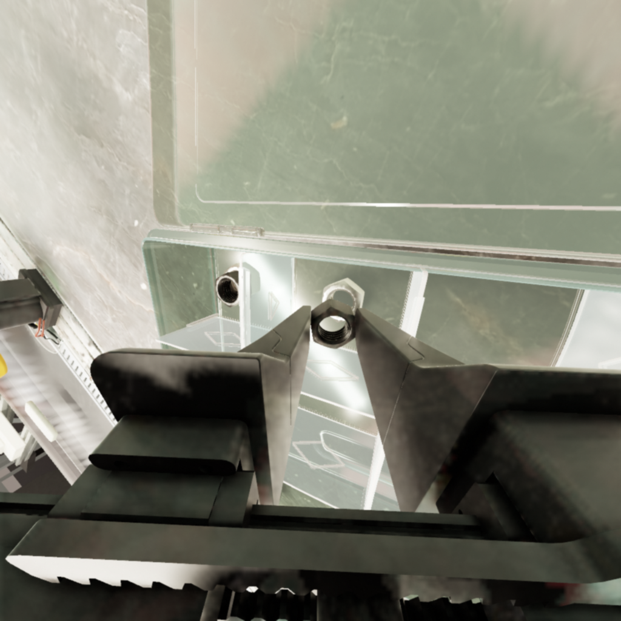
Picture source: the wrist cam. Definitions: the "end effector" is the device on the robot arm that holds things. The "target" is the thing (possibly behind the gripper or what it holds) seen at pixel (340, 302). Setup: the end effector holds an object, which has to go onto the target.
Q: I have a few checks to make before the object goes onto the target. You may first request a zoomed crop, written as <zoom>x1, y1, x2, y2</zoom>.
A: <zoom>300, 280, 400, 380</zoom>
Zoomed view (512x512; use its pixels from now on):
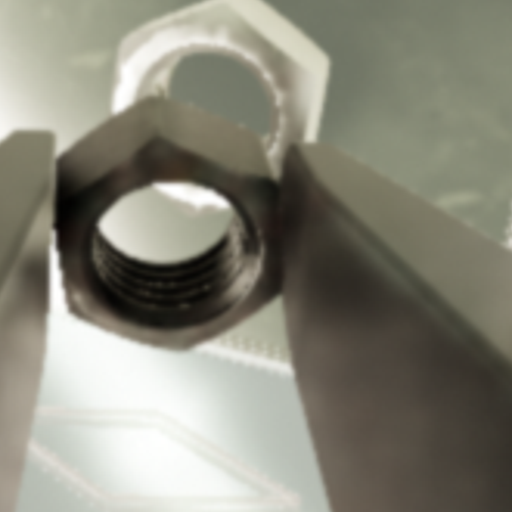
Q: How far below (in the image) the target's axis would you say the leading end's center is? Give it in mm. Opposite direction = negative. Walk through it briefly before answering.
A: Leading end at (162, 195), target at (204, 116)
Gap along the axis ≈ 17.7 mm
Pushed straight on, it lands at (205, 145)
Its miss has a component of 29.6 px toward the bottom of the picture
Scale that way ≈ 8.34 px/mm
Offset = 29.6 / 8.34 = 3.5 mm
=> 3.5
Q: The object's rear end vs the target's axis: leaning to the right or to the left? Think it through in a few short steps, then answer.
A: Leading end at (162, 195)
10 mm back along its center line: (169, 247)
If it were straight, that would be at (132, 230)
The difference has a component of 35.7 px to the right
At about 10.41 px/mm, that's 35.7 / 10.41 = 3.4 mm
Its rear end leans asin(3.4 / 10) = 20° that way, so its leading end points to the left
=> Right
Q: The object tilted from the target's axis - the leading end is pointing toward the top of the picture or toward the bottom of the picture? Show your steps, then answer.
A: Leading end at (162, 195)
10 mm back along its center line: (169, 247)
If it were straight, that would be at (132, 230)
The difference has a component of 14.8 px toward the bottom of the picture
At about 9.93 px/mm, that's 14.8 / 9.93 = 1.5 mm
Its rear end leans asin(1.5 / 10) = 9° that way, so its leading end points toward the top of the picture
=> Up
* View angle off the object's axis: 29°
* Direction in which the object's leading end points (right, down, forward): [0.02, -0.45, 0.89]
